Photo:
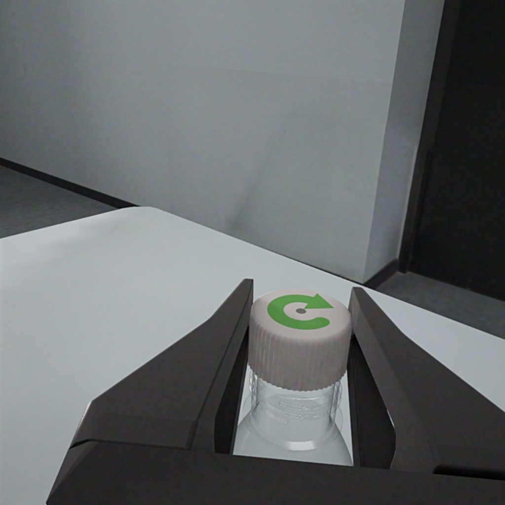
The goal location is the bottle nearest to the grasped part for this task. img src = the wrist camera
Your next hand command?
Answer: Shift the grasped part 1.5 mm nearer to the camera. Then slide it straight on.
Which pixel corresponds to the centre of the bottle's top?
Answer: (296, 370)
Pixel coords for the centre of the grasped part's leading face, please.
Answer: (296, 357)
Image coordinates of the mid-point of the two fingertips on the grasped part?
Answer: (300, 298)
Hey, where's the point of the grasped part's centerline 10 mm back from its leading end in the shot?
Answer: (299, 330)
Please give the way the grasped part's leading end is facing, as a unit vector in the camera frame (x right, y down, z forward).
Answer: [-0.05, 0.91, 0.41]
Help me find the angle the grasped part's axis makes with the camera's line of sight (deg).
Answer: 54.3
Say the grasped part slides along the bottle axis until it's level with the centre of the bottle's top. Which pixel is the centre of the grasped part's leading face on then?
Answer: (295, 367)
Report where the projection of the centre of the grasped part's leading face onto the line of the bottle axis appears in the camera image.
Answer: (297, 360)
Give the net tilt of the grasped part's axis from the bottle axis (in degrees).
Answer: 0.5
